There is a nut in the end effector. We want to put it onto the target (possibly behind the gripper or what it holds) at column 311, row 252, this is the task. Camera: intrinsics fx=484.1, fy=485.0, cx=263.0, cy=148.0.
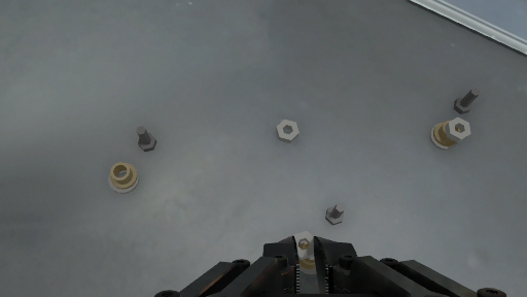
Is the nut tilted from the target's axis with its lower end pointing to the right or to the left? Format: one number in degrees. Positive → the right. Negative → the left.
+4

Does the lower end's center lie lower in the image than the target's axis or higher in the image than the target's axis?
higher
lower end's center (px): (303, 246)
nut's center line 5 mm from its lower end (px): (304, 244)
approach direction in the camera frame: [-0.03, 0.36, 0.93]
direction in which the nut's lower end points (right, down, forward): [0.03, 0.42, 0.91]
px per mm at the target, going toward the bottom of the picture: 2.1

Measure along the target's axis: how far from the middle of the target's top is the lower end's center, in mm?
Hard to tell when looking along the axis: probably 0 to 14 mm. A side view would settle it.
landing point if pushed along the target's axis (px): (301, 249)
